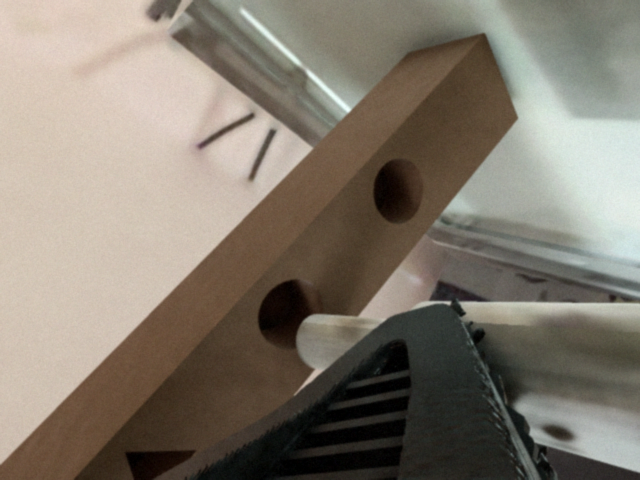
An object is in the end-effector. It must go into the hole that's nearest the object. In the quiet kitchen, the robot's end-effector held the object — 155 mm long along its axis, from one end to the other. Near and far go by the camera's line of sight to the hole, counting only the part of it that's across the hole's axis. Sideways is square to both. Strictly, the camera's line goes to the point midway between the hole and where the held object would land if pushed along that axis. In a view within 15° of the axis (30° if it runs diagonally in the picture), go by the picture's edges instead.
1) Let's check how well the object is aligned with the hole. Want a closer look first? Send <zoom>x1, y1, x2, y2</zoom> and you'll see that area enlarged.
<zoom>220, 240, 400, 420</zoom>
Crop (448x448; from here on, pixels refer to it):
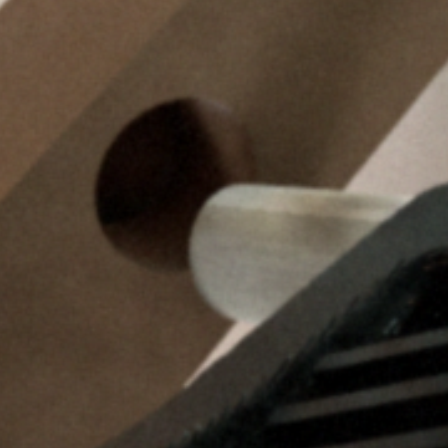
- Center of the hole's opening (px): (179, 186)
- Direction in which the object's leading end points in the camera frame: [-0.59, 0.10, 0.80]
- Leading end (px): (243, 252)
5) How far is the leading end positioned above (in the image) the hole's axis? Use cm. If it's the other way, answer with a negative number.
-0.3
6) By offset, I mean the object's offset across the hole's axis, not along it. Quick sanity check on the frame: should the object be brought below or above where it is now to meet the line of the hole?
Above
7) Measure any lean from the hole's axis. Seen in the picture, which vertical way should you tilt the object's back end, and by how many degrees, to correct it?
Down, 14°
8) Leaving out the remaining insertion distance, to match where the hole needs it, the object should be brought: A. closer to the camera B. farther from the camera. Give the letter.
A
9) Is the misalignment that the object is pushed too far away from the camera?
Yes
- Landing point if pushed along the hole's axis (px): (219, 236)
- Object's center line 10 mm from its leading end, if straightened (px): (291, 282)
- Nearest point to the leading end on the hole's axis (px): (203, 201)
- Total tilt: 15 degrees
